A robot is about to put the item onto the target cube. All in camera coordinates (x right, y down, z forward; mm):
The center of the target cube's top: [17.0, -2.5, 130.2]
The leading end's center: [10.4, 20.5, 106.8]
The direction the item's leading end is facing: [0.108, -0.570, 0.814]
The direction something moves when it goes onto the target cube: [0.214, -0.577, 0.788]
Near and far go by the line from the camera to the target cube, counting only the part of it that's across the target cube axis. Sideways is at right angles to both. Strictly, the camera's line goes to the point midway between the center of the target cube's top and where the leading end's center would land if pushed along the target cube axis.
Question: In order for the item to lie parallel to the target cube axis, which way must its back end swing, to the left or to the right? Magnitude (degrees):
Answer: left, 6 deg
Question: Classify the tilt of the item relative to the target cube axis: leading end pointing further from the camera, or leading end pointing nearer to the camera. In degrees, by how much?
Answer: further, 2 deg
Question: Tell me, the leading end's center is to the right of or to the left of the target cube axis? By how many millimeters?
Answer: right, 1 mm
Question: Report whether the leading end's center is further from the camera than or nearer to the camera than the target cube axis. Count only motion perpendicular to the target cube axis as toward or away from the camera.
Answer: further
